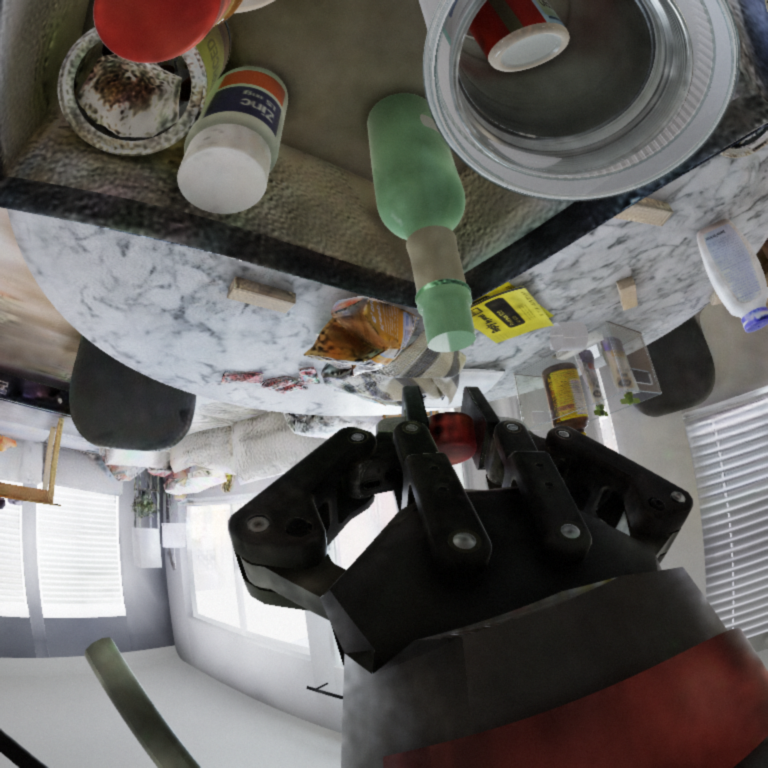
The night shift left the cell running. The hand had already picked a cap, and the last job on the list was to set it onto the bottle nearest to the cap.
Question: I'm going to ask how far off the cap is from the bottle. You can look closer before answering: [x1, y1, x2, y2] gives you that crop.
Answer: [310, 260, 530, 480]
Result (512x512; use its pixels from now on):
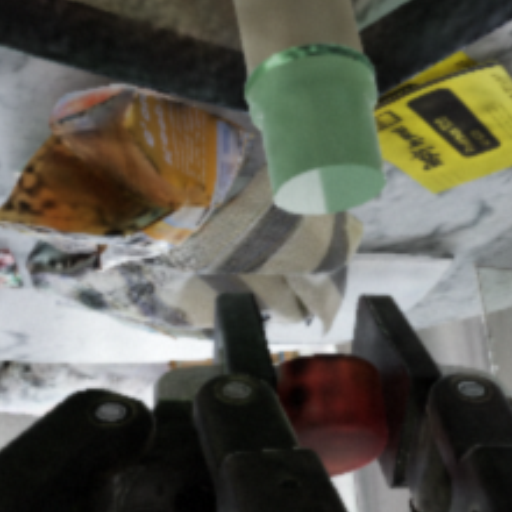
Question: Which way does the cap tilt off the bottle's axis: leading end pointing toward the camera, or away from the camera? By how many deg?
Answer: Away, 17 degrees
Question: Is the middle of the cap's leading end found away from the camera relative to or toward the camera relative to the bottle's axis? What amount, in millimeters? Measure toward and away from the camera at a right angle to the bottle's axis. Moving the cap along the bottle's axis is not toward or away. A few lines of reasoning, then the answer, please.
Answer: Leading end at (314, 387), bottle at (330, 191)
Gap along the axis ≈ 35.6 mm
Pushed straight on, it lands at (287, 206)
Its miss has a component of 8.3 px away from the camera
Scale that way ≈ 2.15 px/mm
Offset = 8.3 / 2.15 = 3.9 mm
=> Away, 3.9 mm
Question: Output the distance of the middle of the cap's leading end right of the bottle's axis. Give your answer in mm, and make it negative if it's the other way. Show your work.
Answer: Leading end at (314, 387), bottle at (330, 191)
Gap along the axis ≈ 35.6 mm
Pushed straight on, it lands at (287, 206)
Its miss has a component of 44.6 px left
Scale that way ≈ 5.24 px/mm
Offset = 44.6 / 5.24 = 8.5 mm
=> -8.5
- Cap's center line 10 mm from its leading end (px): (321, 436)
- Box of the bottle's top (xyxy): [273, 164, 386, 215]
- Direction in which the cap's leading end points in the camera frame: [-0.03, -0.80, 0.60]
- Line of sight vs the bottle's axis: 66 degrees
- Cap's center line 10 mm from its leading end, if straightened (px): (322, 441)
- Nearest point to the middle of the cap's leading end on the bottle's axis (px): (361, 375)
